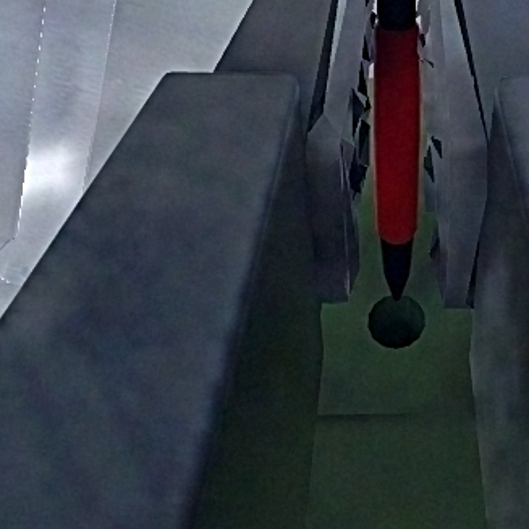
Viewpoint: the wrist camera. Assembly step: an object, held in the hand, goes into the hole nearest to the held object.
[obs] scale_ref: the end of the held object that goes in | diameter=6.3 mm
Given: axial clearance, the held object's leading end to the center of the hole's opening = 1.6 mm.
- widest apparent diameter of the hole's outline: 58 px
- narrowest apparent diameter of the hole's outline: 53 px
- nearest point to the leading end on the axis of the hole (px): x=395, y=311
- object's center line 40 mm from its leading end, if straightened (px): x=373, y=52
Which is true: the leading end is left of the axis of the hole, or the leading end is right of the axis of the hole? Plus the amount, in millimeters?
right, 0.4 mm
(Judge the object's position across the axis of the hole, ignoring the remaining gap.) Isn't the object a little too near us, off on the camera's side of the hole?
No
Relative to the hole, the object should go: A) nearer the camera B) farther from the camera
A
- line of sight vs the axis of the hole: 39°
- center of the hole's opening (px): x=396, y=320
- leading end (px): x=396, y=297
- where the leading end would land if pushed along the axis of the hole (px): x=397, y=305
